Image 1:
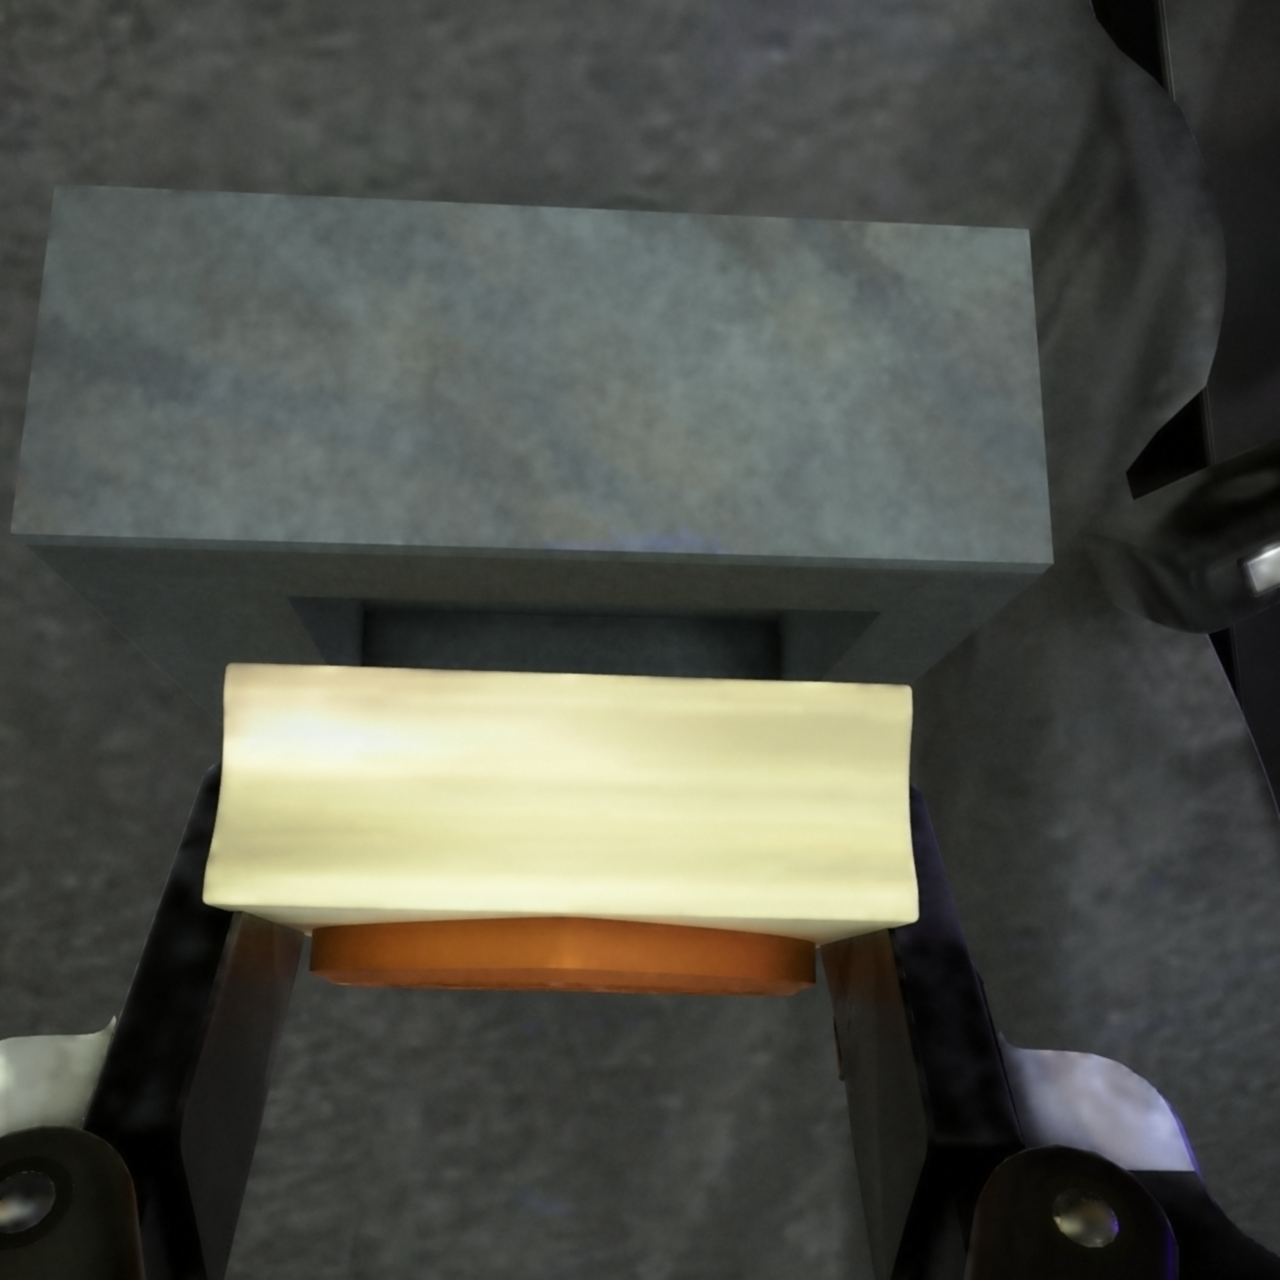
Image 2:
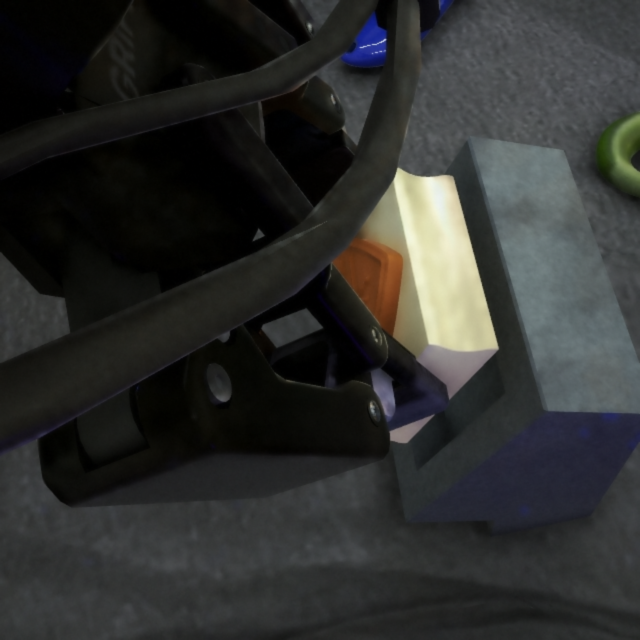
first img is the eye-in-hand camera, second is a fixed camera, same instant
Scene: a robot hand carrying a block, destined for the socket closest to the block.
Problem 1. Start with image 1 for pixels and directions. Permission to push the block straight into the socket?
Not yet. Shift the block 0.6 mm right and 16.7 mm to the far side. Then slide it straight in.
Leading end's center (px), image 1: (571, 738)
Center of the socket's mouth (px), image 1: (579, 672)
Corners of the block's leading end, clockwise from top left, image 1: (225, 660), (913, 683), (802, 789), (335, 775)
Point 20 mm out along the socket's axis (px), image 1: (575, 863)
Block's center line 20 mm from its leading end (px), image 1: (563, 960)
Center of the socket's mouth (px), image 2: (437, 349)
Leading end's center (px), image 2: (429, 313)
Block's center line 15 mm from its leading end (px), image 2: (377, 308)
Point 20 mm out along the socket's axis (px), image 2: (372, 346)
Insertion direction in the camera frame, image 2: [0.94, 0.06, 0.34]
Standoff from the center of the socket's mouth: 10.2 mm
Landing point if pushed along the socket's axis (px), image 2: (464, 315)
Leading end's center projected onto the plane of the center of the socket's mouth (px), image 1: (573, 630)
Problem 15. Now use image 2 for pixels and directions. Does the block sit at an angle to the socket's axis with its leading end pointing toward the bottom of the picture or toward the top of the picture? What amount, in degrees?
Down, 1 deg
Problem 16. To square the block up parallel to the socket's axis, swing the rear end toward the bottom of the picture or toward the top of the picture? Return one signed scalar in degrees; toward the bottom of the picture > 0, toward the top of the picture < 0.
1
